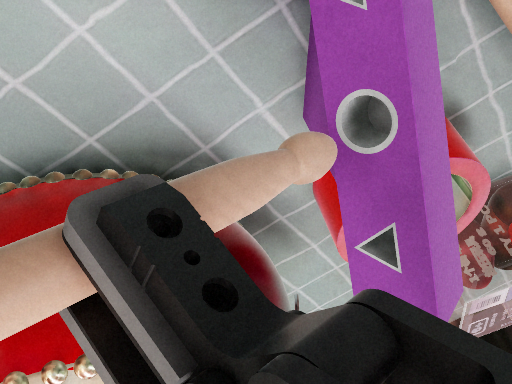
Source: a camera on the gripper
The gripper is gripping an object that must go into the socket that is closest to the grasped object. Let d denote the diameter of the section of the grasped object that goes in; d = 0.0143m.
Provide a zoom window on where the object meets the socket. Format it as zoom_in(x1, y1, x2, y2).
zoom_in(160, 20, 400, 260)
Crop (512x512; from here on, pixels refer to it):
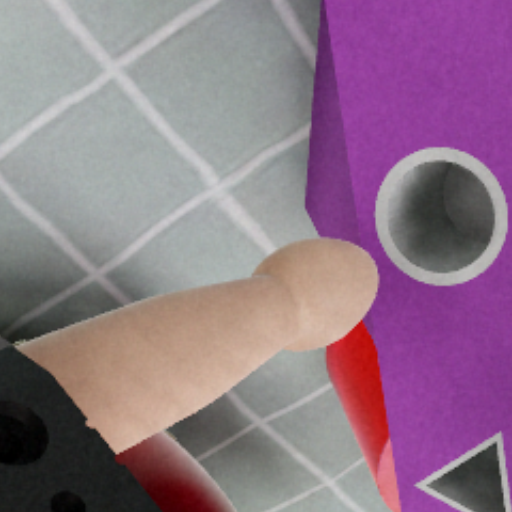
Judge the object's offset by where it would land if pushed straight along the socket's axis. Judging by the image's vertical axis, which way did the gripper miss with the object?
Down
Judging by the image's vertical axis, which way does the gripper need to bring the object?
Up
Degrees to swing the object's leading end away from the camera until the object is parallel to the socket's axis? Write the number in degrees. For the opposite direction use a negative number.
14.1
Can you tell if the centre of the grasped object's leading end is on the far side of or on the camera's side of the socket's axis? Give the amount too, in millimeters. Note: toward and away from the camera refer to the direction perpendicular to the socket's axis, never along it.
0 mm
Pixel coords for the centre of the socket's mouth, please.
[439, 217]
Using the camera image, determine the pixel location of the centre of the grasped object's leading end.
[360, 270]
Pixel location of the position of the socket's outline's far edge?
[391, 239]
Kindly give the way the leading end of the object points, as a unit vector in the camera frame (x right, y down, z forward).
[0.68, -0.32, 0.66]
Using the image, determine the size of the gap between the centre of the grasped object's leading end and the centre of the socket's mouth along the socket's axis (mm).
34
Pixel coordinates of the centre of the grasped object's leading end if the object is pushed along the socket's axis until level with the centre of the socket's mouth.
[445, 230]
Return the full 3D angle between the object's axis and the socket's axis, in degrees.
14.1
